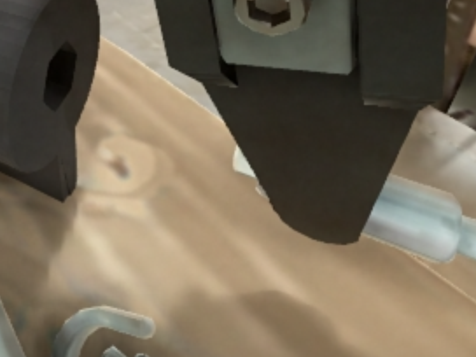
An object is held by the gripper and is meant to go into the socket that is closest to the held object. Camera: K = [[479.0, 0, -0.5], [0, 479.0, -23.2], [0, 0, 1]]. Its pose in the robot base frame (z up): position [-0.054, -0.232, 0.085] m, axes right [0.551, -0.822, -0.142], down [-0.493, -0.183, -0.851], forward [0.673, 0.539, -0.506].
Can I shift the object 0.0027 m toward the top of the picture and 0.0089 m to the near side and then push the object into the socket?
Yes. It's already straight, so go ahead.

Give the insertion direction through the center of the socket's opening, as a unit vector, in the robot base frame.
[0.00, 1.00, 0.00]

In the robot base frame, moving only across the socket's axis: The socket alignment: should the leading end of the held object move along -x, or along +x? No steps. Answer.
-x

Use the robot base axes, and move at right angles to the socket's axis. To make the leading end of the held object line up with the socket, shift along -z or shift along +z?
+z

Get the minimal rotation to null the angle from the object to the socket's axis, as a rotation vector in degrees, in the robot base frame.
[1, 0, 1]
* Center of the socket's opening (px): [60, 76]
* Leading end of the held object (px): [234, 154]
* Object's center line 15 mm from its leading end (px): [362, 199]
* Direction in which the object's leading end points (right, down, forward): [-0.81, -0.17, 0.56]
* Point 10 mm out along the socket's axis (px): [121, 96]
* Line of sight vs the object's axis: 85 degrees

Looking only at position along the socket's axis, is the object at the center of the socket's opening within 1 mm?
No
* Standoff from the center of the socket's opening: 0.0254 m
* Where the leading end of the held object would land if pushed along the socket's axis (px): [75, 98]
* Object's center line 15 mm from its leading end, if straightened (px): [362, 199]
